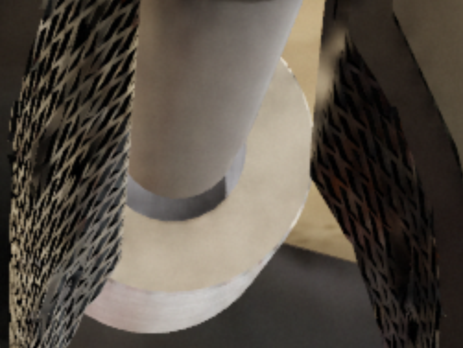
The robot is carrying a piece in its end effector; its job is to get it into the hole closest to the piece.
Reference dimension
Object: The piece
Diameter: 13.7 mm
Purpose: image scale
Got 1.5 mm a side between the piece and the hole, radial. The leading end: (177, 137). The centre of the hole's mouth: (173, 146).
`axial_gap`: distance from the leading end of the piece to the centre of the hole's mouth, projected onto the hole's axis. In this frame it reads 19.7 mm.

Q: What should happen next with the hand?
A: Move the piece 2.5 mm up in the image. Then push it straight in.
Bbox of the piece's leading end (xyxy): [116, 76, 238, 199]
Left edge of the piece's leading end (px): (116, 136)
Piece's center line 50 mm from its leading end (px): (205, 23)
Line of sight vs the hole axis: 10°
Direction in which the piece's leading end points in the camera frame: [-0.11, 0.40, 0.91]
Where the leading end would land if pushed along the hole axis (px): (166, 169)
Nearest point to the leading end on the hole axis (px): (184, 113)
